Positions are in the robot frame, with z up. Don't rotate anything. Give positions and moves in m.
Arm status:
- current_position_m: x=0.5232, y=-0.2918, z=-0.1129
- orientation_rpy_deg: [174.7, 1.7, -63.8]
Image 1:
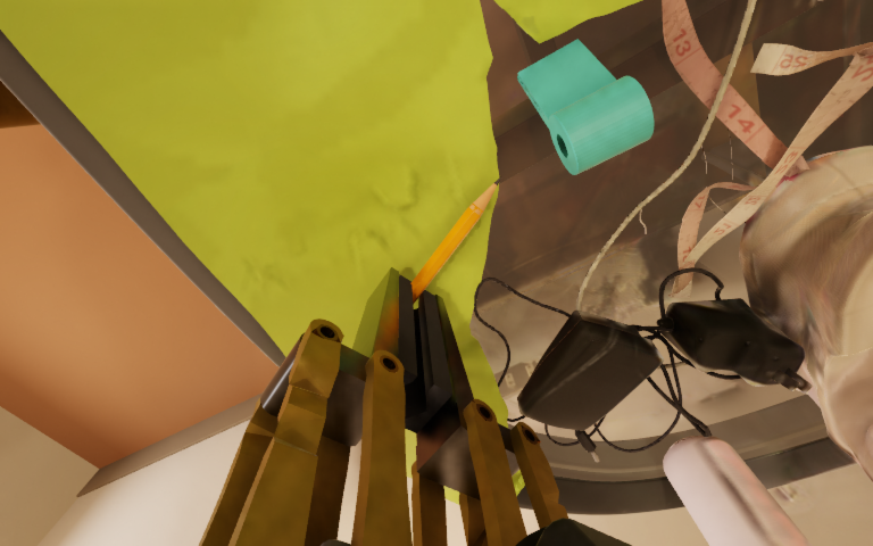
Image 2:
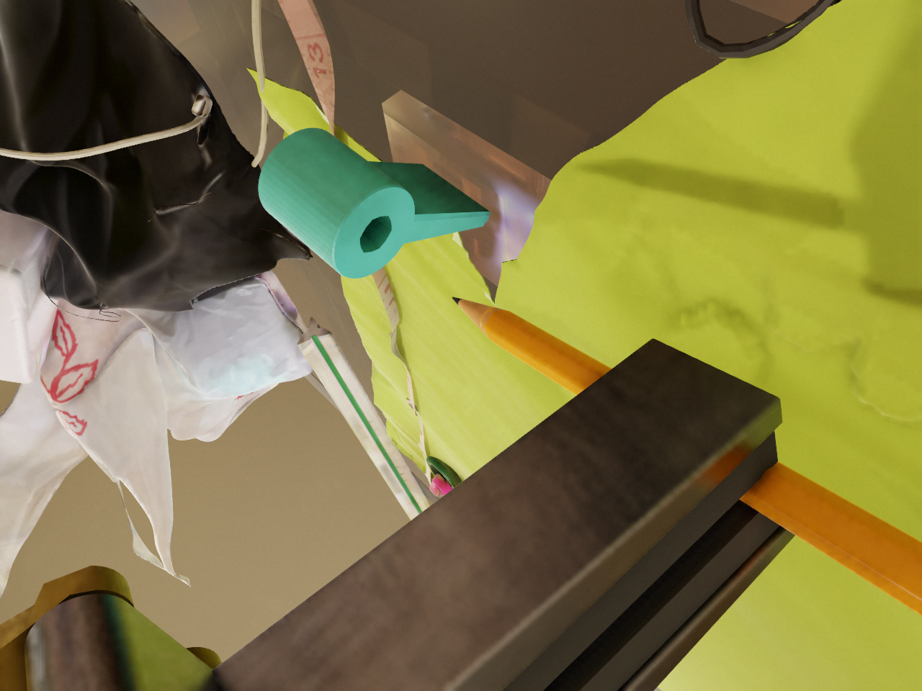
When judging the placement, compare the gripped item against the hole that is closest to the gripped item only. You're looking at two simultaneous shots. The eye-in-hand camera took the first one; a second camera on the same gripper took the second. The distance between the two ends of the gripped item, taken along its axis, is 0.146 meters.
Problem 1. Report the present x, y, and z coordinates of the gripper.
x=0.5232, y=-0.2918, z=-0.1129
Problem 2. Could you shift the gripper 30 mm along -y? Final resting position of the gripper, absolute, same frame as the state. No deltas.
x=0.5232, y=-0.3218, z=-0.1129
